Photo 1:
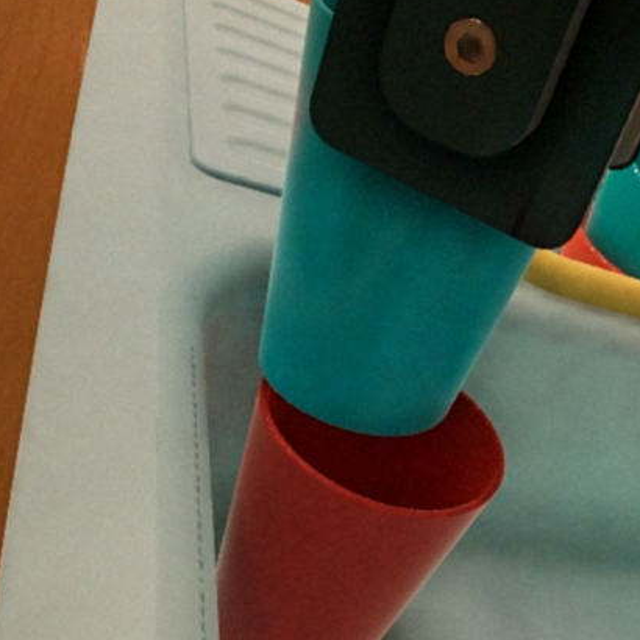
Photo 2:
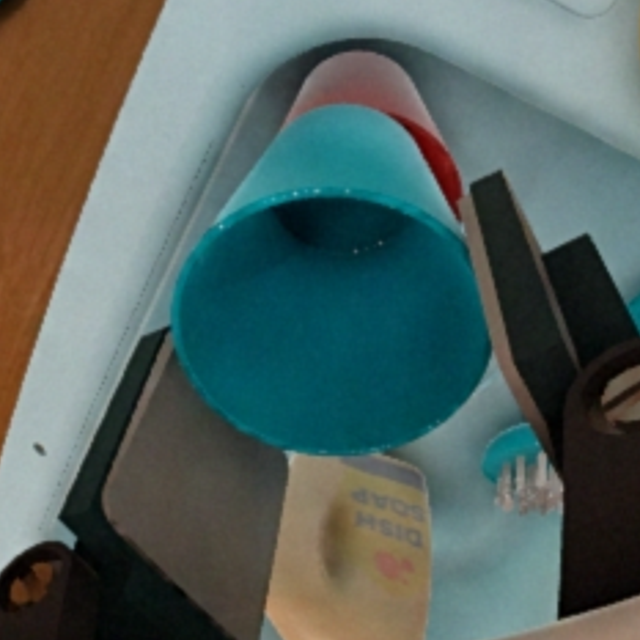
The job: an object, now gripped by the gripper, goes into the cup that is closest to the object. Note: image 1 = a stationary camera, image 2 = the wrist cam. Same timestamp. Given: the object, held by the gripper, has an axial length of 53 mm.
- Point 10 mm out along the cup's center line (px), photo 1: (412, 374)
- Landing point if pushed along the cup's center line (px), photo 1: (350, 393)
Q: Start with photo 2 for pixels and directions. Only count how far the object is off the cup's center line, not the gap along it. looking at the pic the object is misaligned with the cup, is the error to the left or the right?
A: to the left
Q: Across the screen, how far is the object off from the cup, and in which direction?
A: 2.9 mm to the left
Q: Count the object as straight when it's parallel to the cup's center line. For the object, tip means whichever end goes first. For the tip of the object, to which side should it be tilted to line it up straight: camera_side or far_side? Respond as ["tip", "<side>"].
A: ["tip", "camera_side"]
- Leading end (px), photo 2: (344, 181)
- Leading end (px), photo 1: (357, 377)
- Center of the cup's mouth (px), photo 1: (389, 421)
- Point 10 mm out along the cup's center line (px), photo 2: (359, 232)
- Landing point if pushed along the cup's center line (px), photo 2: (344, 173)
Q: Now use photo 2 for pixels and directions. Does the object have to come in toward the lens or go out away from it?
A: out
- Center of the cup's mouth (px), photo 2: (358, 206)
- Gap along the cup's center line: 3.5 mm
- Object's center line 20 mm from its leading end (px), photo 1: (394, 269)
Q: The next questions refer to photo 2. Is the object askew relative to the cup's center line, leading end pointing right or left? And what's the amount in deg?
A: 1 degree right
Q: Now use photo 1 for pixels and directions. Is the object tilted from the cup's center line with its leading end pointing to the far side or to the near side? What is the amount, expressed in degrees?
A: 3 degrees to the near side
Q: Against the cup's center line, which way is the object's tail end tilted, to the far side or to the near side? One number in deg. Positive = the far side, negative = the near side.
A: 3
